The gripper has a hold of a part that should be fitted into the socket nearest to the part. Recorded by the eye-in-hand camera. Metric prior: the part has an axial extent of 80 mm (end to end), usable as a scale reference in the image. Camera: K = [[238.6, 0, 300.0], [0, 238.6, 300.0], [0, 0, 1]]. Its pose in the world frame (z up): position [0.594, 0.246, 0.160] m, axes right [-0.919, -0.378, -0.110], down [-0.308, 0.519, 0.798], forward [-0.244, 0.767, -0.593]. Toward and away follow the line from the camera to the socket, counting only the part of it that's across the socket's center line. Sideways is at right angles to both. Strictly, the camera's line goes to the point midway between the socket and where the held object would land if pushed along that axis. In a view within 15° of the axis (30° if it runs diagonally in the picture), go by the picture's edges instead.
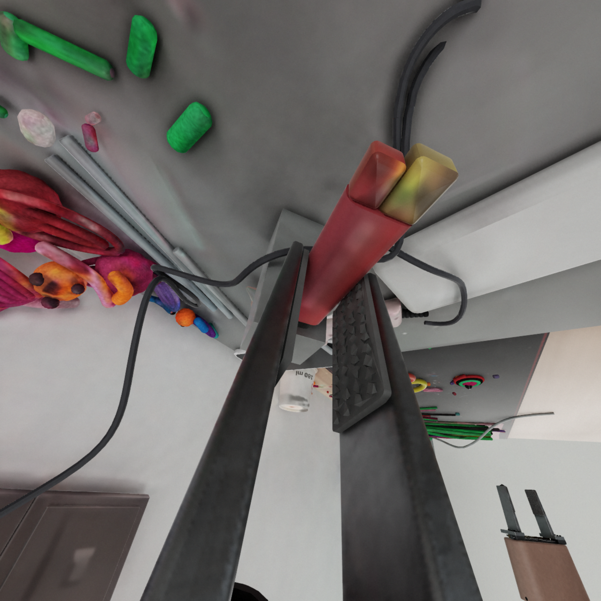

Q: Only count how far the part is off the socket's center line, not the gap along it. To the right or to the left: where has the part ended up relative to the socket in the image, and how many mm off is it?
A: To the right, 3.4 mm
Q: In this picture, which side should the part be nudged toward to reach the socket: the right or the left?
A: It should be nudged toward the left.
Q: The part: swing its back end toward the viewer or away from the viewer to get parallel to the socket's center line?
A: away
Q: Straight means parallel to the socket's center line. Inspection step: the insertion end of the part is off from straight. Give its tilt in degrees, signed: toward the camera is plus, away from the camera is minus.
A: -3.4°
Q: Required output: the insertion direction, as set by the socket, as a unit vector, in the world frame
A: [0.00, 1.00, 0.00]
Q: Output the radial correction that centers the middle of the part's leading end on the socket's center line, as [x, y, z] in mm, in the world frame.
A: [3.1, 0.0, -1.4]
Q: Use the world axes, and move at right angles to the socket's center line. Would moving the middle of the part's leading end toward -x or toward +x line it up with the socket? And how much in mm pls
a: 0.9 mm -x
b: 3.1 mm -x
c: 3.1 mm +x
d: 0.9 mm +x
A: c
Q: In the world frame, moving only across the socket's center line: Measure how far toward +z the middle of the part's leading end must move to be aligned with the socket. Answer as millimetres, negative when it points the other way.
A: -1.4
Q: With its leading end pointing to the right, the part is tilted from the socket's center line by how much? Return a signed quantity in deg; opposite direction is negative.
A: 1.2
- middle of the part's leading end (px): (300, 313)
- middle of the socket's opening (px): (292, 313)
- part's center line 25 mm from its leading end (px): (321, 285)
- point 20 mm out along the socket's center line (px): (307, 291)
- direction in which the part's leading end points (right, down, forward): [-0.33, 0.49, 0.80]
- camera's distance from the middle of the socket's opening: 12.1 cm
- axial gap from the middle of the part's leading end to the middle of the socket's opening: 4.5 mm
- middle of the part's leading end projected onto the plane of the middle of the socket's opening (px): (297, 317)
